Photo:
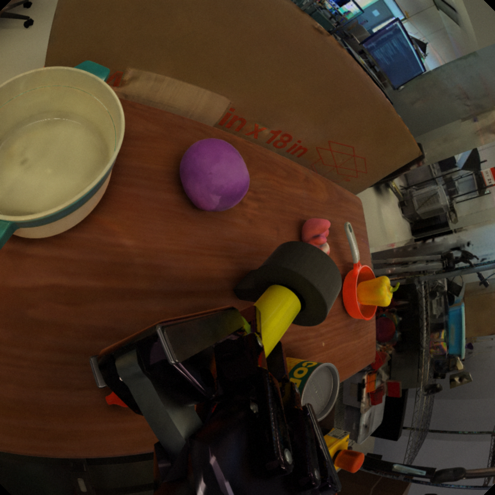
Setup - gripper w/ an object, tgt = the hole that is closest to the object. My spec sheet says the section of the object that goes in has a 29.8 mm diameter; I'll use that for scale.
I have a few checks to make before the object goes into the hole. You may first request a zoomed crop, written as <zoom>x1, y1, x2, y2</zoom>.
<zoom>230, 260, 330, 360</zoom>
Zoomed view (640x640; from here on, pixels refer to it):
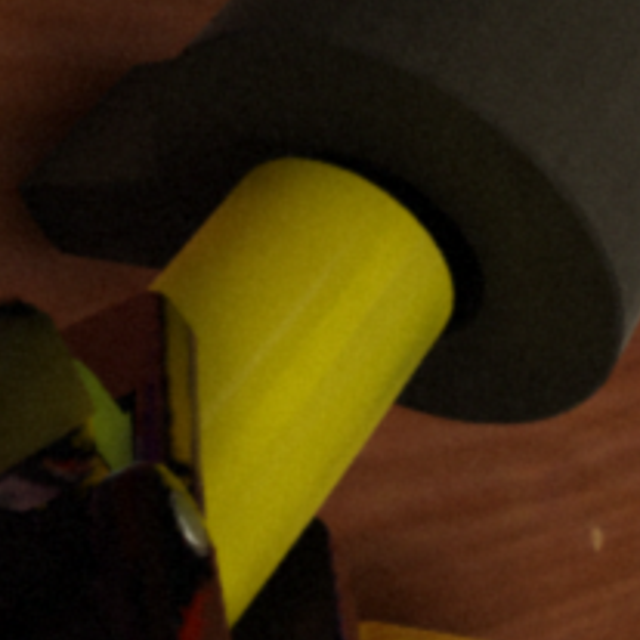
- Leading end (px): [342, 254]
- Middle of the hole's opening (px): [370, 247]
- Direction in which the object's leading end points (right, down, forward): [0.58, -0.52, 0.63]
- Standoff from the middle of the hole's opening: 5.2 mm
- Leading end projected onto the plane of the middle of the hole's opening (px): [363, 225]
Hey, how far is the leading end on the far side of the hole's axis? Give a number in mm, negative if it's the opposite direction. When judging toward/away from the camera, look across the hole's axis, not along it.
-3.1
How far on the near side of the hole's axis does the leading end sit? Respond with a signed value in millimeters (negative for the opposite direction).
3.1
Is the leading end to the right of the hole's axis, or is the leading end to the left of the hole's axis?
Left
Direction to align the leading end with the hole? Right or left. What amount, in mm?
2.2 mm right
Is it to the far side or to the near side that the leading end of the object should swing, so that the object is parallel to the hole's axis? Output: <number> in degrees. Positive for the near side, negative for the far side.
3
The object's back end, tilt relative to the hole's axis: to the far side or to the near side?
Near side
